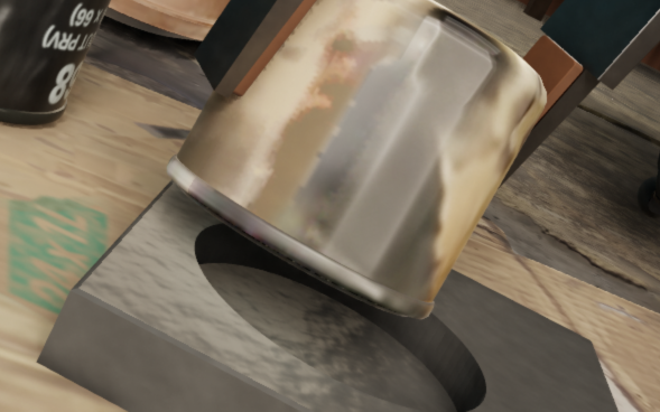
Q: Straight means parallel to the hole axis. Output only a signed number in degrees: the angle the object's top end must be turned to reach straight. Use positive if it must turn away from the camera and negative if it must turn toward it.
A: -12.1
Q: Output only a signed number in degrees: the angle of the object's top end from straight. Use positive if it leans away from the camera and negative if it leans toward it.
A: 12.1
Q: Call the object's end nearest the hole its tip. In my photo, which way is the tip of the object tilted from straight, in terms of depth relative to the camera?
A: Toward the camera
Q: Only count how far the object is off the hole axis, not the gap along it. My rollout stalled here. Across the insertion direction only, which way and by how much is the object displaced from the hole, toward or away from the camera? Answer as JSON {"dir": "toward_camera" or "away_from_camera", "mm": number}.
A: {"dir": "away_from_camera", "mm": 2.6}
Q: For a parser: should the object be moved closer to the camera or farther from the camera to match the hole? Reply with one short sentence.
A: It should be moved closer to the camera.
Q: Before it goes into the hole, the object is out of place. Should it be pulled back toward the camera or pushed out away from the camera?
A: Pulled back
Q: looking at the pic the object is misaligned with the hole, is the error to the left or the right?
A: to the left
